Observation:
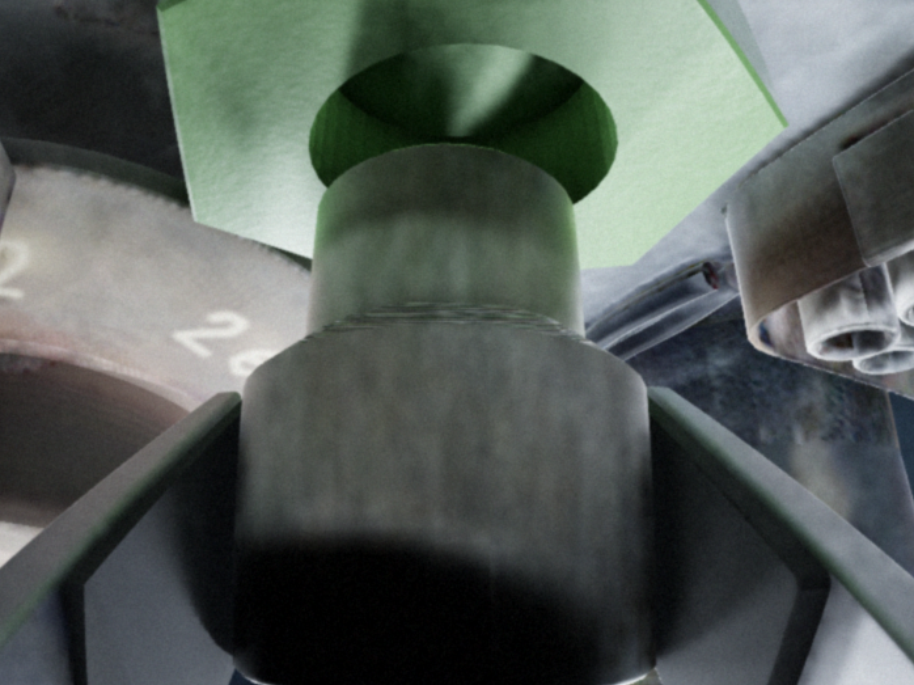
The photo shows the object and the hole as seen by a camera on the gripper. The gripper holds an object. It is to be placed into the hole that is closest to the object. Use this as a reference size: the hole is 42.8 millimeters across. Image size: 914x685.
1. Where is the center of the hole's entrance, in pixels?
(463, 155)

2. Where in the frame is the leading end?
(445, 220)

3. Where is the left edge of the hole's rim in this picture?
(311, 164)

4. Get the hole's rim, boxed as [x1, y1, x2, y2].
[310, 44, 618, 233]

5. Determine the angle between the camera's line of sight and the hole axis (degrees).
50.9°

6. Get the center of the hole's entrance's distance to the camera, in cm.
9.2 cm

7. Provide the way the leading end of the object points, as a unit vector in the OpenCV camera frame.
[0.00, -0.99, 0.14]

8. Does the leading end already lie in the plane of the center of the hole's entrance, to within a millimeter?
no

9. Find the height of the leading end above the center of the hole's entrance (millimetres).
5 mm

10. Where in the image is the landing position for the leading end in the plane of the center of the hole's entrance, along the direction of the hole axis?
(445, 194)

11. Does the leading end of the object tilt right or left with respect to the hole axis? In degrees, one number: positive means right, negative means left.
1.1

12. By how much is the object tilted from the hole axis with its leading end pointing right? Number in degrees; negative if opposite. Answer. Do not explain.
1.1

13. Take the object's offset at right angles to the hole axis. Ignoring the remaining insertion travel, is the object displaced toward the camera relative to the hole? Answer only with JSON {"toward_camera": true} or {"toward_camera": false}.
{"toward_camera": false}

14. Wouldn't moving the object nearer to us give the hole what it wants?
Yes

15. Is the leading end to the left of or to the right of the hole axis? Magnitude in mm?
left, 3 mm

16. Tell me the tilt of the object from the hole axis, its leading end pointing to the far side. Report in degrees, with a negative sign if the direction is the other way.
0.5
